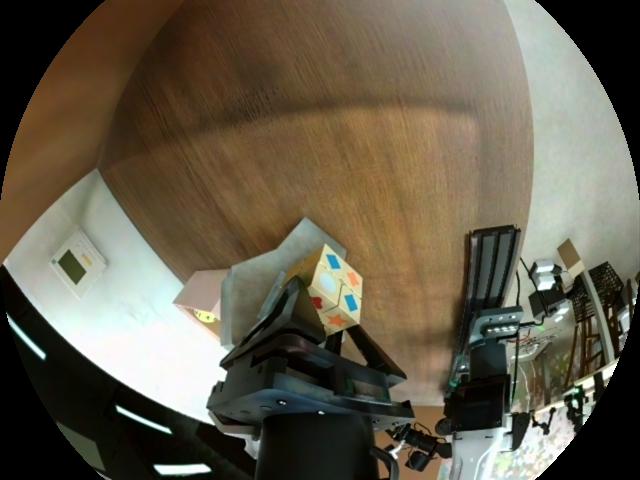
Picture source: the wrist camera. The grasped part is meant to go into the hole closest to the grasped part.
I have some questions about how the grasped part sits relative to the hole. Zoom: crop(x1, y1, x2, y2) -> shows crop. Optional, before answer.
crop(210, 250, 360, 400)
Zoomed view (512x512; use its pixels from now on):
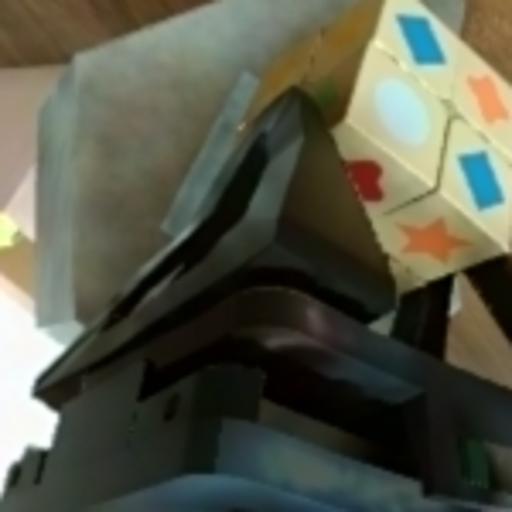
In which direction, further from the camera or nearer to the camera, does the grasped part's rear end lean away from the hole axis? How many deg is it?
further, 12°
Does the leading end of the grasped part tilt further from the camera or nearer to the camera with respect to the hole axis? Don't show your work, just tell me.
nearer
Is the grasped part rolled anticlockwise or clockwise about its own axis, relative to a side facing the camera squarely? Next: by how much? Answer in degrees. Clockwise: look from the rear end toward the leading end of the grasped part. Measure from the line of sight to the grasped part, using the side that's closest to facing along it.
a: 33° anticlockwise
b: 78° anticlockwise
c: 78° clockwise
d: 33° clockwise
a
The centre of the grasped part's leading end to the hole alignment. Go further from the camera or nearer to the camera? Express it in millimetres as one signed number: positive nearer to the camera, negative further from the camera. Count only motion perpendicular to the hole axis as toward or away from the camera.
3
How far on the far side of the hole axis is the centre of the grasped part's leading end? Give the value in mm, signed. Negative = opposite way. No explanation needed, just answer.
3
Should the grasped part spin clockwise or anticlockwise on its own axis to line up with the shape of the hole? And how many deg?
anticlockwise, 1°
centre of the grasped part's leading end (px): (307, 186)
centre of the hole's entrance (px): (283, 197)
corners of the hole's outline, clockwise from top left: (244, 69), (387, 169), (327, 327), (158, 227)
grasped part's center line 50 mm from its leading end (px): (451, 107)
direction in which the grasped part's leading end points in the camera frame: [-0.69, 0.52, 0.51]
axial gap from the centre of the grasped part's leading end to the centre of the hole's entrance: 8 mm
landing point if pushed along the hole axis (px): (292, 193)
